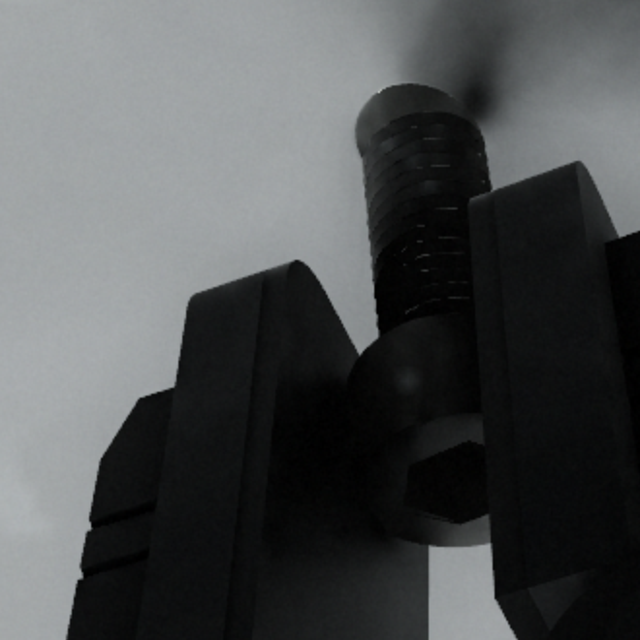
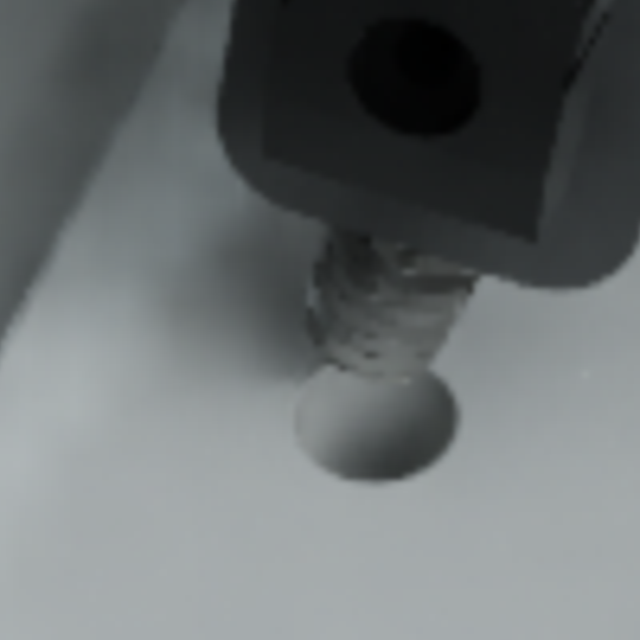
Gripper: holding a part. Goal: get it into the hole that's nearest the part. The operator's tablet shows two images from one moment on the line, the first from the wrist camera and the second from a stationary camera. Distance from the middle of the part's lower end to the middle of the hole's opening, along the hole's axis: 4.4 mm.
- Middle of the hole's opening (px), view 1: (418, 142)
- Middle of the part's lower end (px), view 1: (423, 152)
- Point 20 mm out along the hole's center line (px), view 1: (332, 306)
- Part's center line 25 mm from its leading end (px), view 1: (458, 441)
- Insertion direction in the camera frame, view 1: [0.35, -0.55, 0.76]
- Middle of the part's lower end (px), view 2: (364, 333)
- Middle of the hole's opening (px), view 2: (375, 416)
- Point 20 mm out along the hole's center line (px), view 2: (369, 178)
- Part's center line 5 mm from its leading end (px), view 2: (397, 270)
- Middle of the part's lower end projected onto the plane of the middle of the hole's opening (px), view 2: (366, 381)
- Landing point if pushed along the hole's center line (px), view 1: (440, 120)

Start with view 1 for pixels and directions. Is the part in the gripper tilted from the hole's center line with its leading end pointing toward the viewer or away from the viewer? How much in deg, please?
Toward, 3°

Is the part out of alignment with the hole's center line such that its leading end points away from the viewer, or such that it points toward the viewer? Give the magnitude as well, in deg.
Toward, 3°

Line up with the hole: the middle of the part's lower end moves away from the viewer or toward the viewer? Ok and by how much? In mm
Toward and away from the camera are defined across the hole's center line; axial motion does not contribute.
Away, 2.5 mm

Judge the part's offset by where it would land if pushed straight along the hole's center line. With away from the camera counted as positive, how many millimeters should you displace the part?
2.5 mm

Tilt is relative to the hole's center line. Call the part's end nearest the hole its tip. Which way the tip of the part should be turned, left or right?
It should be turned to the right.

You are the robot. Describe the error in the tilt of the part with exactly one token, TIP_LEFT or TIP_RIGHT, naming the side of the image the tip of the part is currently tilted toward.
TIP_LEFT

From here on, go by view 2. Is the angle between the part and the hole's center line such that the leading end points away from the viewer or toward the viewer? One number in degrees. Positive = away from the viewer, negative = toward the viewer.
-7

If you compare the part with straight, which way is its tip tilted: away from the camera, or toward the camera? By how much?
Toward the camera, 7 degrees
